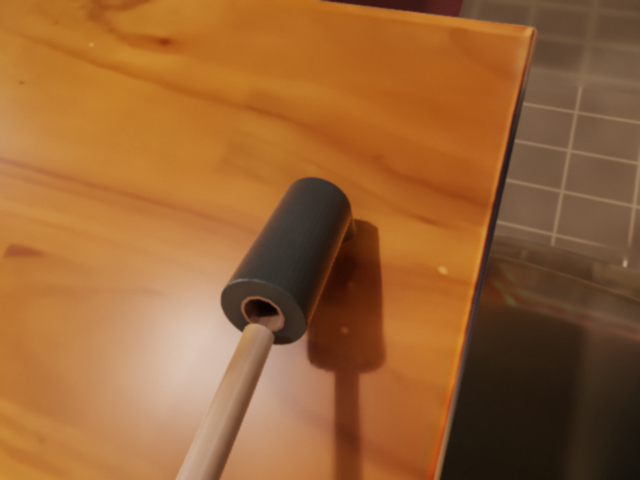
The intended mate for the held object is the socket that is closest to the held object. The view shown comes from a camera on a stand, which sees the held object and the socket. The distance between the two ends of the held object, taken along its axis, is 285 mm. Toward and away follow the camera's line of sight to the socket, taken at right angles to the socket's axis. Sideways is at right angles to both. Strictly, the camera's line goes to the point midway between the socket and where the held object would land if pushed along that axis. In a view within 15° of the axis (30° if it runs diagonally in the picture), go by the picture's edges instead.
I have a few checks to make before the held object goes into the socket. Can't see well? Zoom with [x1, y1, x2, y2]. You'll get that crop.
[160, 260, 340, 440]
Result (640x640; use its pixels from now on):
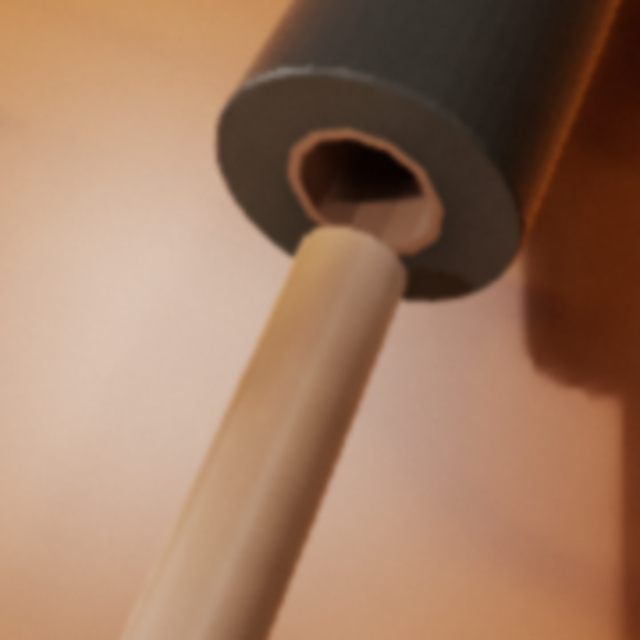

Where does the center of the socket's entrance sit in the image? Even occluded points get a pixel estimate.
[364, 194]

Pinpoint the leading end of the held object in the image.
[356, 258]

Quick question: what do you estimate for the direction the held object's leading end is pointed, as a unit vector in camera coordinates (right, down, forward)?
[0.26, -0.66, 0.71]

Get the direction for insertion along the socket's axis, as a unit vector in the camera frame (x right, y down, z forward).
[0.28, -0.61, 0.74]

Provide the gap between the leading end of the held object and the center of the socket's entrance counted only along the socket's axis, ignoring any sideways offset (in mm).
4.8 mm

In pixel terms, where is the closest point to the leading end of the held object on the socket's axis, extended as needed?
[341, 240]

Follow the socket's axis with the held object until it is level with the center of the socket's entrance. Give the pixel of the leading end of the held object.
[379, 211]

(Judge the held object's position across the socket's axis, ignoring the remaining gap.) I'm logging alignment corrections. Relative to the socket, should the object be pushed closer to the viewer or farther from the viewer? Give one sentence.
It should be pushed closer to the viewer.

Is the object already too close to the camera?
No

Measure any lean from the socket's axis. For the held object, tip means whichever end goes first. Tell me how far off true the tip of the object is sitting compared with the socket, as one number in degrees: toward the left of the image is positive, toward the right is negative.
3°
